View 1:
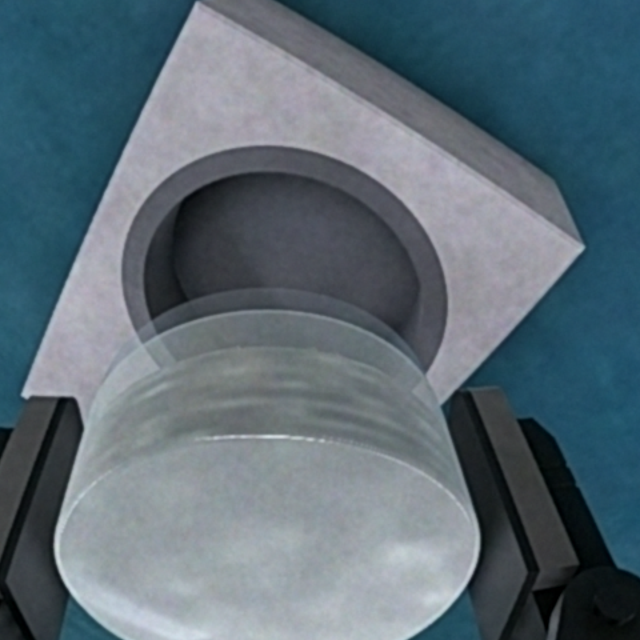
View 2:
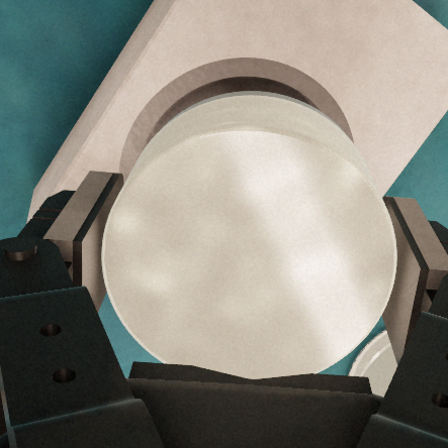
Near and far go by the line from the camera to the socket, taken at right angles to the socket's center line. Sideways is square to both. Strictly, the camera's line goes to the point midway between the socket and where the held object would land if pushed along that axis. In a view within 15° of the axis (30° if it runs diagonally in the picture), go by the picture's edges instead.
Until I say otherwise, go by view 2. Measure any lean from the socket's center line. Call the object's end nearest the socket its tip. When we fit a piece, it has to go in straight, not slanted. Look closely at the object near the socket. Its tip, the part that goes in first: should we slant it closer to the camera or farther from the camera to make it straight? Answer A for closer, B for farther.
A
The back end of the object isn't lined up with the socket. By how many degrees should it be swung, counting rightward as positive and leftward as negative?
+11.0°
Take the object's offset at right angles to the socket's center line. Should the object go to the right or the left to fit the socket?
It should go to the right.
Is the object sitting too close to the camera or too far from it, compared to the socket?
Too close
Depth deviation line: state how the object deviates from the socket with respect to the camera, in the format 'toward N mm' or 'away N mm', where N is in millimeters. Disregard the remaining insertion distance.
toward 6 mm
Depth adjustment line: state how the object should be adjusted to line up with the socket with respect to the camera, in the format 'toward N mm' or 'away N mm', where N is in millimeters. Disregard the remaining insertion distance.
away 6 mm
